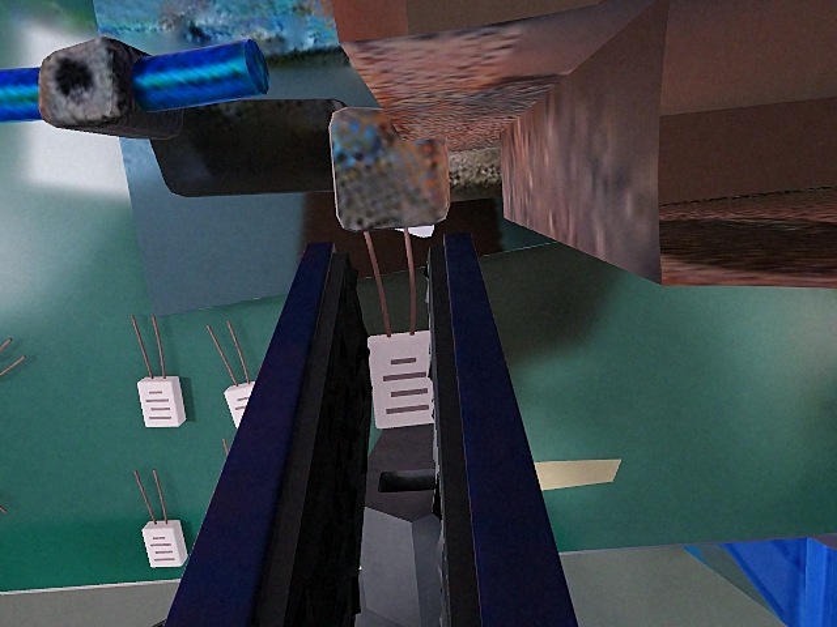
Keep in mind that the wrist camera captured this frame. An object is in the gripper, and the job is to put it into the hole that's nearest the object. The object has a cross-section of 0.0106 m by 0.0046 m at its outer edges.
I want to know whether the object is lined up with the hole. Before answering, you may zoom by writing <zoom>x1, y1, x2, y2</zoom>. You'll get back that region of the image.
<zoom>210, 120, 690, 600</zoom>
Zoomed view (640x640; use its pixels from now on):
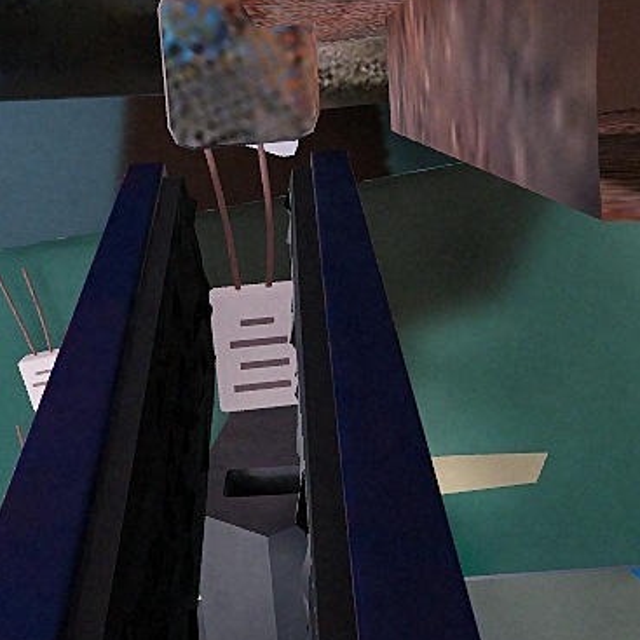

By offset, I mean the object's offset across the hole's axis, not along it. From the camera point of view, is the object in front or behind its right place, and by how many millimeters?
In front, 2.1 mm

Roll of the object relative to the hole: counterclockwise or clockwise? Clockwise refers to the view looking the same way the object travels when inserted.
counterclockwise

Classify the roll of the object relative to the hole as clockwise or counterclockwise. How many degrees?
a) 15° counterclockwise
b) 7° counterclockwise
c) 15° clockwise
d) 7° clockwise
b

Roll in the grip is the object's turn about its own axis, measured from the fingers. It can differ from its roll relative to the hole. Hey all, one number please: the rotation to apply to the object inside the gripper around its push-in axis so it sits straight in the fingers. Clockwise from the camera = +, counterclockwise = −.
7°

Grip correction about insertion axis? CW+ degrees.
+7°

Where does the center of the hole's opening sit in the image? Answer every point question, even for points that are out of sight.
(271, 480)

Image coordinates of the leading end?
(263, 401)

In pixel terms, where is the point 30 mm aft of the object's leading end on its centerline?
(242, 157)

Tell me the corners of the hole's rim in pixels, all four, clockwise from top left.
(227, 469), (317, 464), (319, 492), (221, 497)

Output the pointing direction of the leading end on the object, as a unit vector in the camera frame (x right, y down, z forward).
[0.07, 0.96, 0.26]

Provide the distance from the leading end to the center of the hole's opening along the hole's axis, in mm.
12.5 mm

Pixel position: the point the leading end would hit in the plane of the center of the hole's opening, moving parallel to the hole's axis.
(271, 489)

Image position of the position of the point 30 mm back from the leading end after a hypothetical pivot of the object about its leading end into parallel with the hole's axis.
(240, 157)

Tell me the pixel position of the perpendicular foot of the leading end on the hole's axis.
(263, 393)
